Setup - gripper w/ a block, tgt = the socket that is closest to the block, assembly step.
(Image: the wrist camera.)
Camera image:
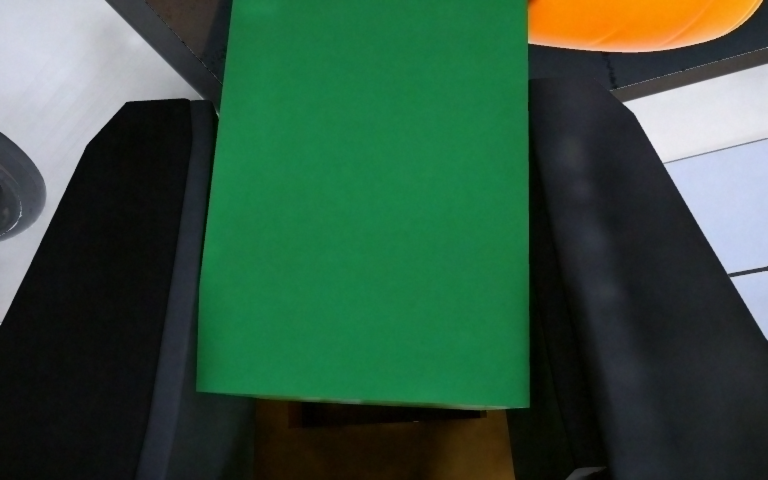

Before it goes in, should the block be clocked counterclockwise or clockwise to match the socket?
counterclockwise
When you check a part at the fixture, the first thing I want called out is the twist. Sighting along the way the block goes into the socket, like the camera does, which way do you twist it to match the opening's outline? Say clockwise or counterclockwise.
counterclockwise
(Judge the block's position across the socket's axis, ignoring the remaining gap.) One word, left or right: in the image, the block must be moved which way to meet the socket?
left
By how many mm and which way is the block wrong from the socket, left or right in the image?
1.8 mm right
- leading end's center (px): (385, 260)
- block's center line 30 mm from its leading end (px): (373, 188)
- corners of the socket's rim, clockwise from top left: (284, 170), (463, 157), (487, 417), (288, 428)
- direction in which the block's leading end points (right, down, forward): [0.04, 0.25, 0.97]
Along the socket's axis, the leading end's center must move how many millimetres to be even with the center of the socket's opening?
Hard to tell from nearly end-on: probably 17 to 29 mm. A look from the side would settle it.
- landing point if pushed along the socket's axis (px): (391, 286)
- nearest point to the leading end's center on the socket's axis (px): (371, 261)
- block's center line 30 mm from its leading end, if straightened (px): (368, 187)
